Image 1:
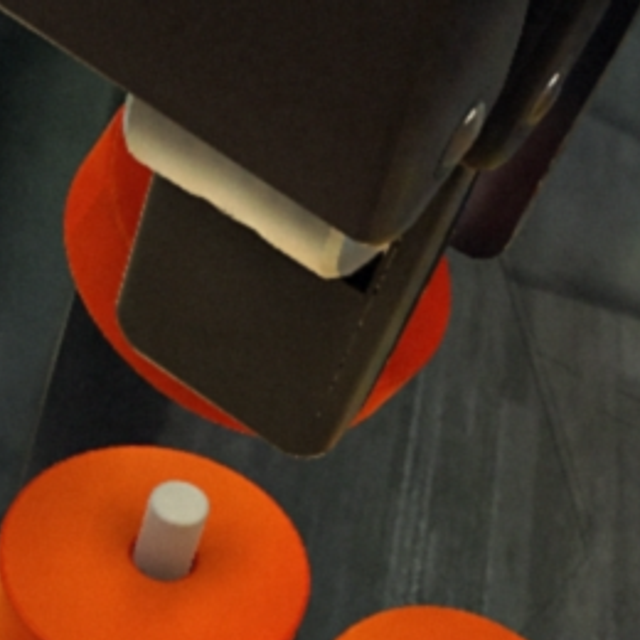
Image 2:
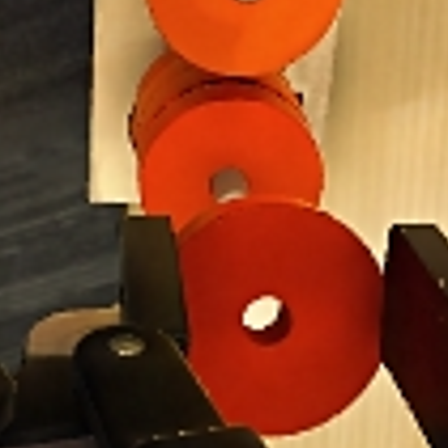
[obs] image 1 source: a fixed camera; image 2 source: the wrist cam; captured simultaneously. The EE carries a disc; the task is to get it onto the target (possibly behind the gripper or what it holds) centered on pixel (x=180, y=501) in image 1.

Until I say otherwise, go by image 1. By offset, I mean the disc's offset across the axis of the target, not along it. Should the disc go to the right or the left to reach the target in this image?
The right

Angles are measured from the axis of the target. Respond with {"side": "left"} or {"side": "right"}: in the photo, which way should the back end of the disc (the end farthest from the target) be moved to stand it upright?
{"side": "left"}

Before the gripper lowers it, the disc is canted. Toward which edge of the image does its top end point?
Right

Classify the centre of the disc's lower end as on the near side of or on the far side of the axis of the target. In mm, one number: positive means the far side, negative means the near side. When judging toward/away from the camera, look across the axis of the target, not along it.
0.0

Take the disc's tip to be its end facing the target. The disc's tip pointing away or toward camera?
away

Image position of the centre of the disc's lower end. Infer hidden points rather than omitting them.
[243, 279]

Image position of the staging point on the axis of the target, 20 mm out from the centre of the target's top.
[218, 383]

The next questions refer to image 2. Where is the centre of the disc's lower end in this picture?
[261, 306]

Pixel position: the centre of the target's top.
[235, 208]

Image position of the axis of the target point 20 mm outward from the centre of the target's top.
[248, 258]

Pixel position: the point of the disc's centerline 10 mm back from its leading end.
[272, 322]

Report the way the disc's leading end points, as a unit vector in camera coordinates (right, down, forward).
[-0.09, -0.12, 0.99]

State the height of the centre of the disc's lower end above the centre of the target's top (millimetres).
34.9

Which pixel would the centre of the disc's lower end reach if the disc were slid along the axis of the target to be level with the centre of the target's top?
[236, 210]

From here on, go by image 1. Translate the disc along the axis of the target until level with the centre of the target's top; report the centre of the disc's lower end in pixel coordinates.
[175, 499]

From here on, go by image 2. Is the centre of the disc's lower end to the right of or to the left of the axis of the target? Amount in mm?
0.1 mm right
